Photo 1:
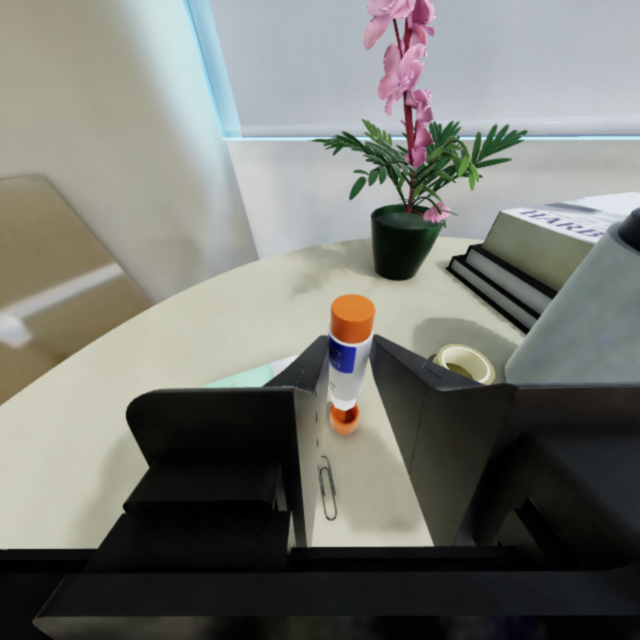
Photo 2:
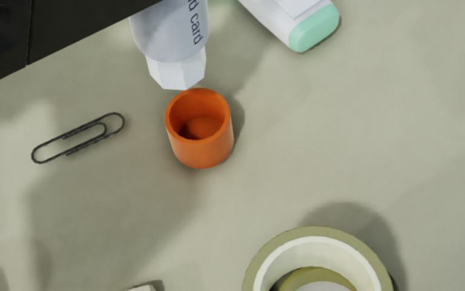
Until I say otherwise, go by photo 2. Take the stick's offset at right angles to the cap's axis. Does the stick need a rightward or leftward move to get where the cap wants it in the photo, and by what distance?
Rightward, 2.2 mm
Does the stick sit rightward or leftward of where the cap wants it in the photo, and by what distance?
Leftward, 2.2 mm
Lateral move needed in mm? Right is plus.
2.2 mm
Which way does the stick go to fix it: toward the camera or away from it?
Toward the camera, 1.9 mm.
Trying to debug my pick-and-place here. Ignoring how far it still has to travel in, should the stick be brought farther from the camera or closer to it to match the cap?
Closer
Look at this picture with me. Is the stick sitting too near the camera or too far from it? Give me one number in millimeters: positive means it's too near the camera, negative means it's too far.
-1.9 mm
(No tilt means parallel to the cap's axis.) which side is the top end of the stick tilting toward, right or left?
right
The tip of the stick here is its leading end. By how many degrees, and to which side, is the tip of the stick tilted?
2° to the left
